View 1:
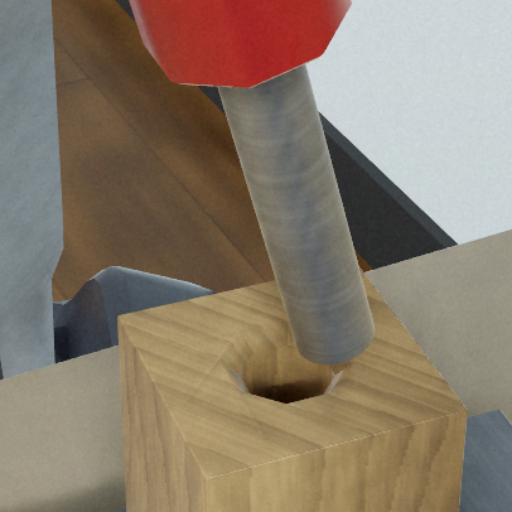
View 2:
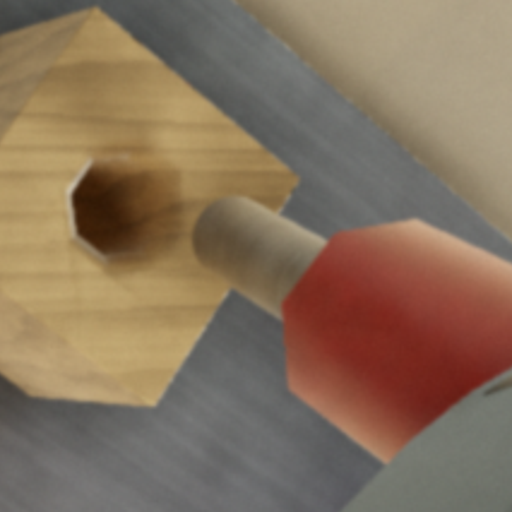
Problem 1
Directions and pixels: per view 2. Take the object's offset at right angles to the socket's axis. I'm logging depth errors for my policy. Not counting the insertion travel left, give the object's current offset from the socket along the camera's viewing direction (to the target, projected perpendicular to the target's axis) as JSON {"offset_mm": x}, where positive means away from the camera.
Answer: {"offset_mm": 8}
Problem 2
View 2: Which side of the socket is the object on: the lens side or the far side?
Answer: the far side
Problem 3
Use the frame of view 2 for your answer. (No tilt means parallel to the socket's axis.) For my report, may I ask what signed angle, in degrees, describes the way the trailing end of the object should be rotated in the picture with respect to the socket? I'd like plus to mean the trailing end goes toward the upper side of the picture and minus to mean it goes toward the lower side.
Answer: +12°
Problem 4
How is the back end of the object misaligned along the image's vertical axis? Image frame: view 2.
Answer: Tilted down
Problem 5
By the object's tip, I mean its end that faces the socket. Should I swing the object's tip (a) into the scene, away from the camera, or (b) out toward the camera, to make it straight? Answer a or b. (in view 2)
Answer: b
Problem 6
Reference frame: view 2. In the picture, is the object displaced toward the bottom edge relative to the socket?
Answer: Yes
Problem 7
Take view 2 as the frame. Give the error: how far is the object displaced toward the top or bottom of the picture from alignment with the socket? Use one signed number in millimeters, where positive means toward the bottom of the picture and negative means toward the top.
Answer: +4 mm
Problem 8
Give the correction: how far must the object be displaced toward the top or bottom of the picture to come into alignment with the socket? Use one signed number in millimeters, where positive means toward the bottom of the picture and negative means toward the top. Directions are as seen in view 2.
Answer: -4 mm
